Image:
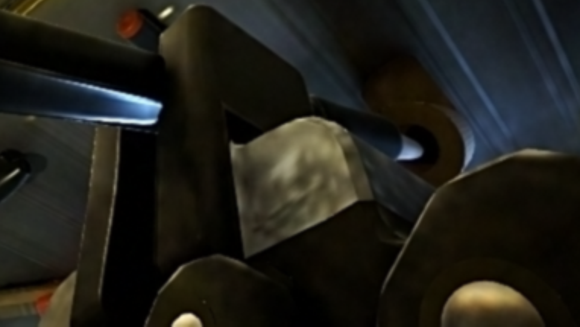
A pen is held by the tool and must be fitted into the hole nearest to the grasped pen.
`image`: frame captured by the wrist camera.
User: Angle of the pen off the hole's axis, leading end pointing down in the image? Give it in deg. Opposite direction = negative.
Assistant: 8
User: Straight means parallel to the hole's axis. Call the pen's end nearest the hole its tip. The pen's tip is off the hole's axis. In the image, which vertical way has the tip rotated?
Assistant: Down
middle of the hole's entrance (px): [411, 149]
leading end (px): [416, 150]
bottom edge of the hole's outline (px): [412, 174]
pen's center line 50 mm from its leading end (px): [295, 124]
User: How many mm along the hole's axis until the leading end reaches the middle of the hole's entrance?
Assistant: Can't tell exactly from nearly end-on: probably 1 to 17 mm. A side view would settle it.
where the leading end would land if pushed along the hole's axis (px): [419, 149]
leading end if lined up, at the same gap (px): [408, 150]
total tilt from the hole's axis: 16°
